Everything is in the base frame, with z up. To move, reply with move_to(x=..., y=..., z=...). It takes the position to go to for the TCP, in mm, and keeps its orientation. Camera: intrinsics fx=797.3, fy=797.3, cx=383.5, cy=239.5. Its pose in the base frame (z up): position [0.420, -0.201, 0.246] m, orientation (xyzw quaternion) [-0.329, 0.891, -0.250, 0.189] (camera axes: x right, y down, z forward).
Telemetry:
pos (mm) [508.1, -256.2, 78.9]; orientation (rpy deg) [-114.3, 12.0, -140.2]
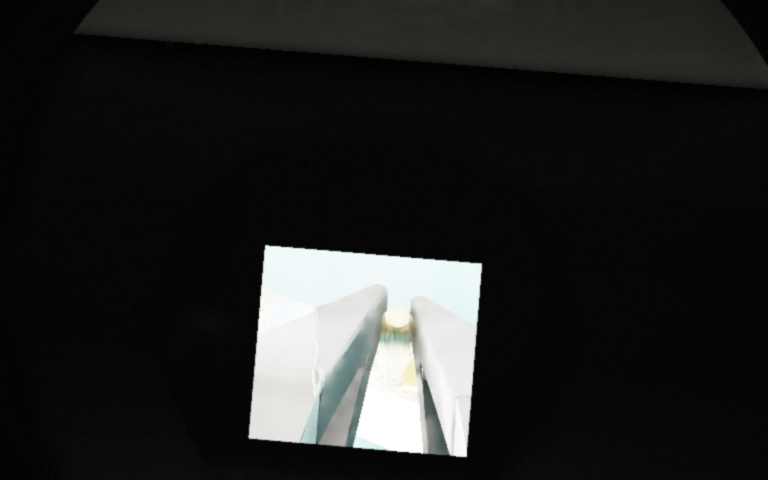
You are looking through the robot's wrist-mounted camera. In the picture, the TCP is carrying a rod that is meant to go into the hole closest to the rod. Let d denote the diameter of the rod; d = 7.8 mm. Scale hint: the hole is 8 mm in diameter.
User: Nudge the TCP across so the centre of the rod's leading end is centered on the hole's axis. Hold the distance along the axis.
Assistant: move_to(x=504.2, y=-259.1, z=78.9)

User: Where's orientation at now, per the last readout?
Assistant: [-114.3, 12.0, -140.2]

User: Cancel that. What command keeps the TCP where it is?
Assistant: move_to(x=508.1, y=-256.2, z=78.9)
